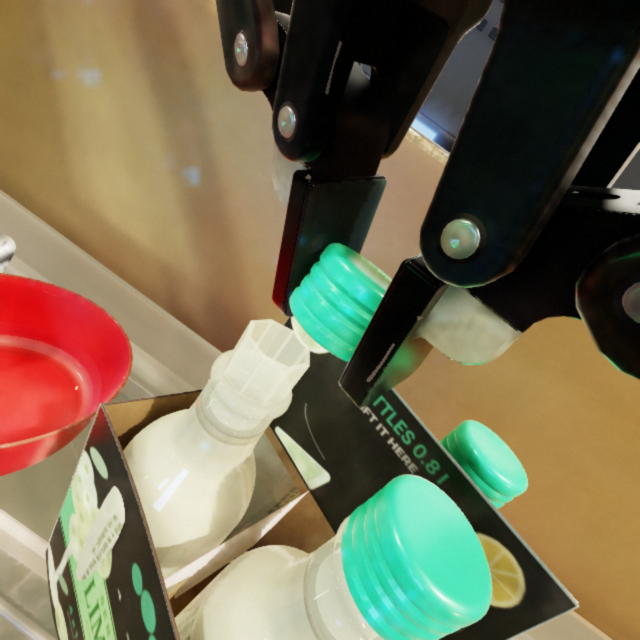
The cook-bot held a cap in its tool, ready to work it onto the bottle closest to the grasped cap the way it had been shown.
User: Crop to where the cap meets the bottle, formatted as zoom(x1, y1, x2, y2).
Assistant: zoom(190, 250, 410, 470)
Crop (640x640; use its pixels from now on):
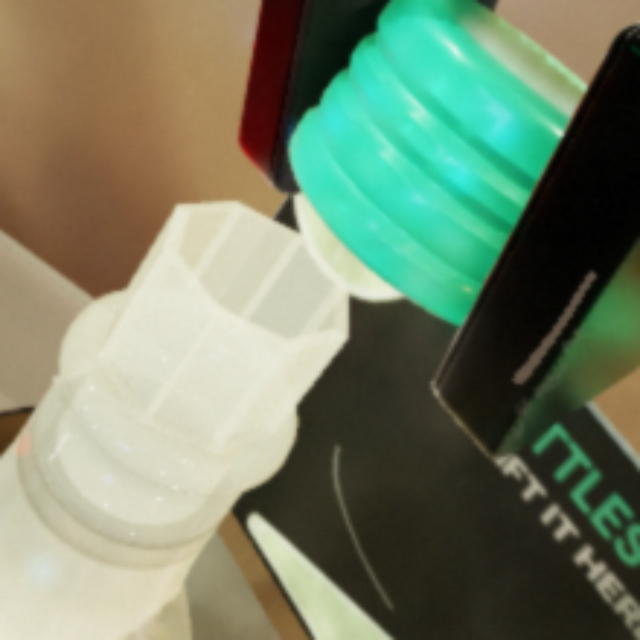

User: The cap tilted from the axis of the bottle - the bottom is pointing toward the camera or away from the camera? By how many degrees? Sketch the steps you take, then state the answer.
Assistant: If it were straight, the cap would be seen about 65° from end-on
It's seen about 70° from end-on
Its tail end leans 70 - 65 = 5° away from the camera, so its bottom points toward the camera
Answer: 5° toward

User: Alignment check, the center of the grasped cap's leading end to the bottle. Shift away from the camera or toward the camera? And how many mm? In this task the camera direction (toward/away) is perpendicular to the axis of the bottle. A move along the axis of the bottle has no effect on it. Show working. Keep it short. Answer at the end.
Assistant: Bottom at (409, 230), bottle at (262, 270)
Gap along the axis ≈ 13.6 mm
Pushed straight on, it lands at (327, 338)
Its miss has a component of 17.1 px toward the camera
Scale that way ≈ 5.89 px/mm
Offset = 17.1 / 5.89 = 2.9 mm
Answer: 2.9 mm away

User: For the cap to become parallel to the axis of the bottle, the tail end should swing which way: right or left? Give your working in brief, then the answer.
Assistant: Bottom at (409, 230)
10 mm back along its center line: (482, 142)
If it were straight, that would be at (477, 141)
The difference has a component of 5.4 px right
At about 12.32 px/mm, that's 5.4 / 12.32 = 0.4 mm
Its tail end leans asin(0.4 / 10) = 2° that way, so its bottom points left
Answer: Left
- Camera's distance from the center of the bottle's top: 8.8 cm
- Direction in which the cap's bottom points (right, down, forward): [-0.58, 0.74, 0.34]
